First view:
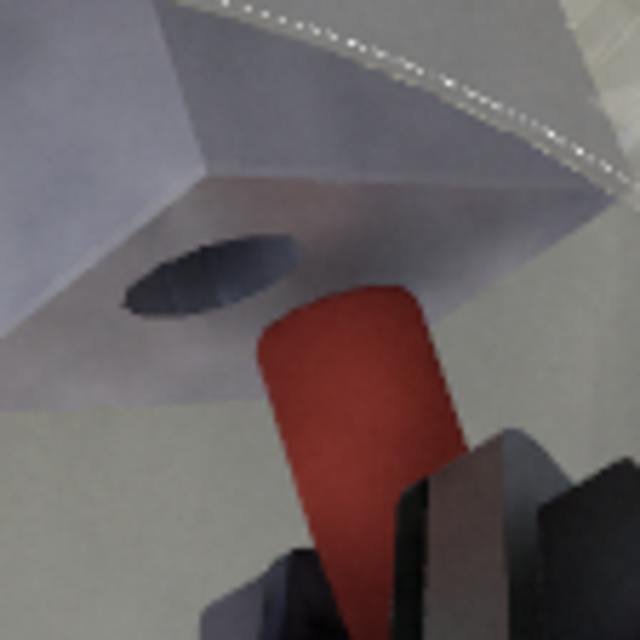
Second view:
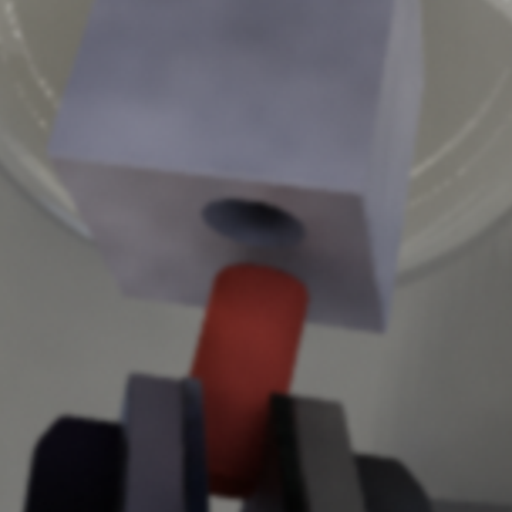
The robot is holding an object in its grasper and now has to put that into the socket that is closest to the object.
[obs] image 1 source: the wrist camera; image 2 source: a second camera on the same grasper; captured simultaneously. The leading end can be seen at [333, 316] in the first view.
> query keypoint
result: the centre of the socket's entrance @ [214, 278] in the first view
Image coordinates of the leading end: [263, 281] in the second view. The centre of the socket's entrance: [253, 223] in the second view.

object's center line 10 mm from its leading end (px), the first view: [391, 486]
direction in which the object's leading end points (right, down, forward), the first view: [-0.30, -0.83, 0.48]
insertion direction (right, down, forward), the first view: [-0.30, -0.83, 0.48]
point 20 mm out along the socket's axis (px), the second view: [207, 438]
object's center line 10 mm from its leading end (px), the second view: [241, 382]
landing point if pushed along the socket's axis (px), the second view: [268, 256]
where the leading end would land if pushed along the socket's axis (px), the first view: [318, 274]
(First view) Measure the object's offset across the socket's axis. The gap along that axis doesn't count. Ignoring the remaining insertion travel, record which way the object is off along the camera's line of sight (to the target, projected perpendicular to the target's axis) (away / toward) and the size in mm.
Away, 4.9 mm
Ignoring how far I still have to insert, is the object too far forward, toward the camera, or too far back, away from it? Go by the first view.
It's too far back.
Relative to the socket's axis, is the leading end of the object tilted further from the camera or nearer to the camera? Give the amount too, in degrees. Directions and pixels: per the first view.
0 degrees
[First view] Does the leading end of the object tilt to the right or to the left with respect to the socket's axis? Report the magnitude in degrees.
0 degrees
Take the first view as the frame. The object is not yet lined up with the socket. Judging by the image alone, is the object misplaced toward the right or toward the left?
Toward the right
